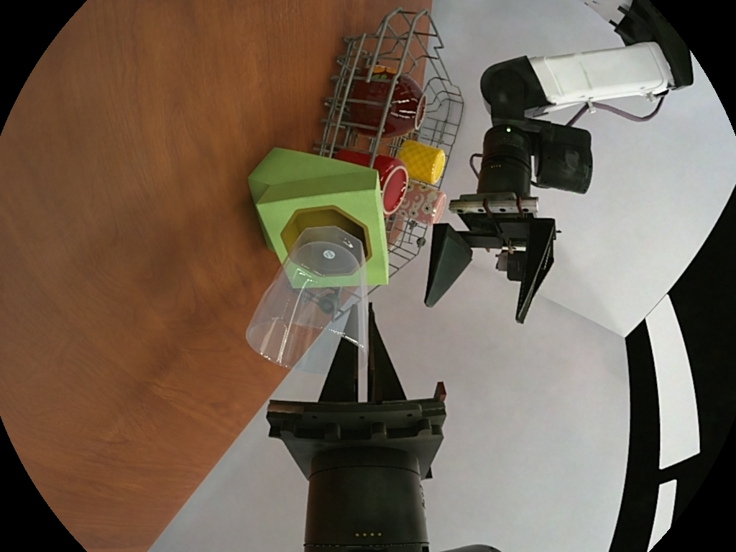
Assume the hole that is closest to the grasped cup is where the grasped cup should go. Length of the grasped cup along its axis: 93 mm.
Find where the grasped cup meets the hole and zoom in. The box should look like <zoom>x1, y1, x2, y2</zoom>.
<zoom>230, 140, 480, 390</zoom>
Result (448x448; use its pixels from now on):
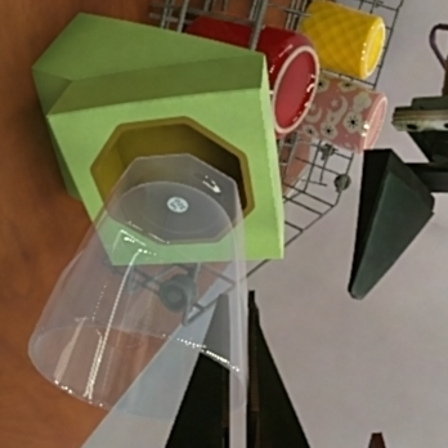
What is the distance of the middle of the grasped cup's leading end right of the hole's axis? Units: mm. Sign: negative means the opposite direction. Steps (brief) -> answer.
Leading end at (178, 201), hole at (171, 187)
Gap along the axis ≈ 9.2 mm
Pushed straight in, it lands at (181, 189)
Its miss has a component of 9.8 px right
Scale that way ≈ 2.02 px/mm
Offset = 9.8 / 2.02 = 4.9 mm
Answer: 4.9
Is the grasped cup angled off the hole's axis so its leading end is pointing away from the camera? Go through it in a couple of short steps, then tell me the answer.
If it were straight, the grasped cup would be seen about 42° from end-on
It's seen about 46° from end-on
Its rear end leans 46 - 42 = 4° away from the camera, so its leading end points toward the camera
Answer: no
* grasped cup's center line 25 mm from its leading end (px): (168, 241)
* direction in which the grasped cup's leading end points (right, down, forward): [0.08, -0.76, 0.64]
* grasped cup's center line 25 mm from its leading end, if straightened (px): (168, 238)
